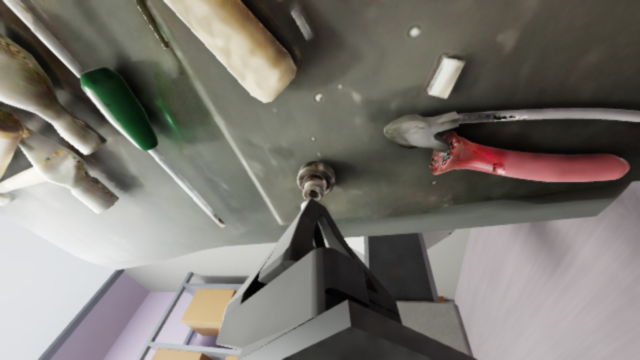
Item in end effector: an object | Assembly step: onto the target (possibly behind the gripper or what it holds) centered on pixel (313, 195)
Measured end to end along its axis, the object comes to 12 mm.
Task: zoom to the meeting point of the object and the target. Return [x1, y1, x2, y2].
[270, 140, 370, 240]
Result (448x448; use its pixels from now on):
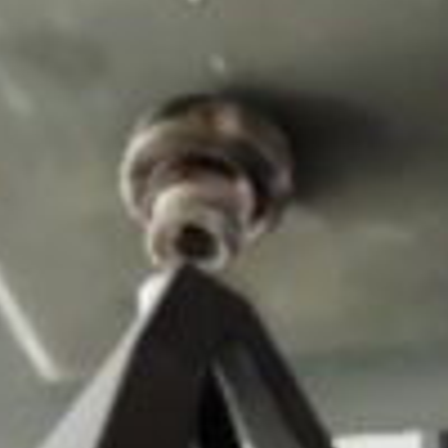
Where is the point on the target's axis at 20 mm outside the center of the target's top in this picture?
(172, 340)
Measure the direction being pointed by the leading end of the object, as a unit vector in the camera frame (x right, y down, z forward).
[-0.16, -0.67, 0.72]
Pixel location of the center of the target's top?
(193, 250)
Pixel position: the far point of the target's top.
(185, 282)
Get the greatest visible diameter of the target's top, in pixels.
96 px
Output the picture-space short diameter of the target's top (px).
68 px
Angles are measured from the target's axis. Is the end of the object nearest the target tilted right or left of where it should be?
left
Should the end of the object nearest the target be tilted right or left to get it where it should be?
right
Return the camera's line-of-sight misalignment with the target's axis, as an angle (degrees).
44 degrees
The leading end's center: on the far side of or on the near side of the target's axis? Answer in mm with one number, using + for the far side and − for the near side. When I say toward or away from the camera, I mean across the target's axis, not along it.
2.2
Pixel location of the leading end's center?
(173, 290)
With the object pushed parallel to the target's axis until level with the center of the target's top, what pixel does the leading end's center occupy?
(181, 257)
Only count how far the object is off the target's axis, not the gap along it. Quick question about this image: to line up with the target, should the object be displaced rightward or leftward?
It should be displaced rightward.
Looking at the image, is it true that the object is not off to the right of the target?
Yes
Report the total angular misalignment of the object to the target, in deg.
17 degrees
